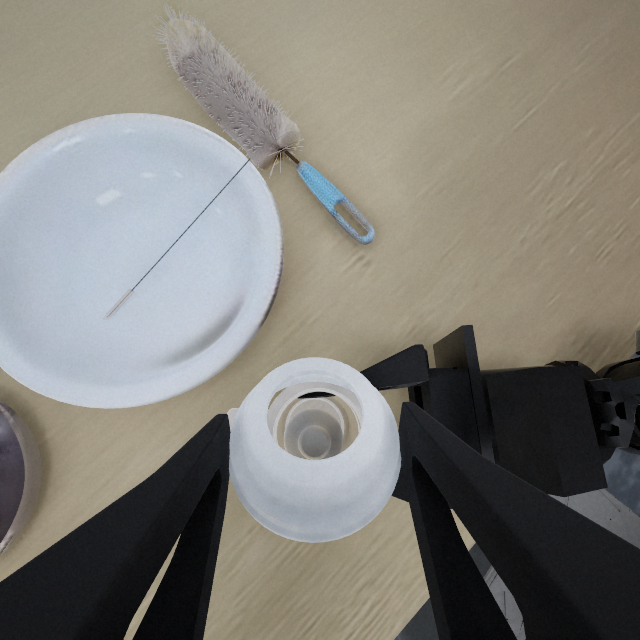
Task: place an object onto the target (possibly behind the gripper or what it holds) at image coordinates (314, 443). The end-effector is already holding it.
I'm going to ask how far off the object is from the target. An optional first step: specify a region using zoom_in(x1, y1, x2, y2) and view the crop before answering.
zoom_in(150, 290, 400, 540)
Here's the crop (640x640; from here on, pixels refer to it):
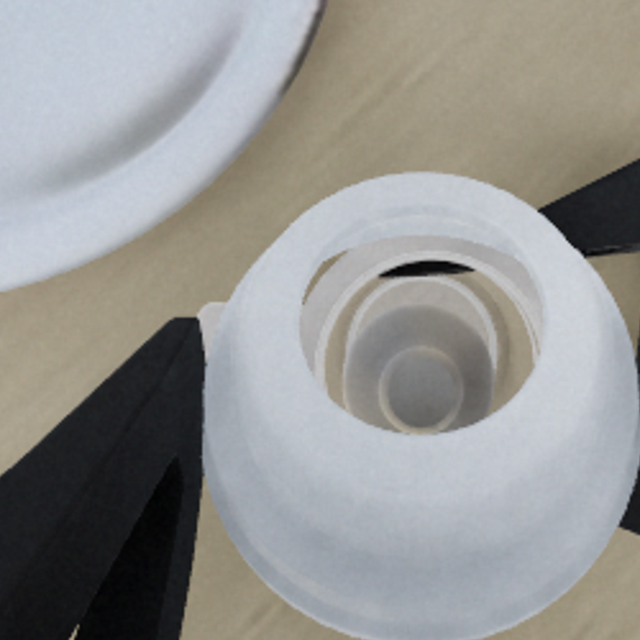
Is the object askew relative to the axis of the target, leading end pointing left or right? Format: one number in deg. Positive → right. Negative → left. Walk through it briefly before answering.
Leading end at [421, 402]
20 mm back along its center line: [422, 326]
If it were straight, that would be at [425, 421]
The difference has a component of 2.8 px left
At about 9.83 px/mm, that's 2.8 / 9.83 = 0.3 mm
Its rear end leans asin(0.3 / 20) = 1° that way, so its leading end points right
Answer: 1
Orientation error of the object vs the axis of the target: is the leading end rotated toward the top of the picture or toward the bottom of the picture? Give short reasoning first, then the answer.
Leading end at [421, 402]
20 mm back along its center line: [422, 326]
If it were straight, that would be at [425, 421]
The difference has a component of 92.8 px toward the top of the picture
At about 10.26 px/mm, that's 92.8 / 10.26 = 9.0 mm
Its rear end leans asin(9.0 / 20) = 27° that way, so its leading end points toward the bottom of the picture
Answer: down
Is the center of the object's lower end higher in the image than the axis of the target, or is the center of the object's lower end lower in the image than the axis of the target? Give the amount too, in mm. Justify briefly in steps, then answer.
Leading end at [421, 402], target at [422, 392]
Gap along the axis ≈ 21.0 mm
Pushed straight on, it lands at [419, 388]
Its miss has a component of 3.9 px toward the top of the picture
Scale that way ≈ 7.46 px/mm
Offset = 3.9 / 7.46 = 0.5 mm
Answer: 0.5 mm higher
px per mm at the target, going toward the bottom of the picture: 7.5
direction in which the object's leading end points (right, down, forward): [-0.01, 0.65, 0.76]
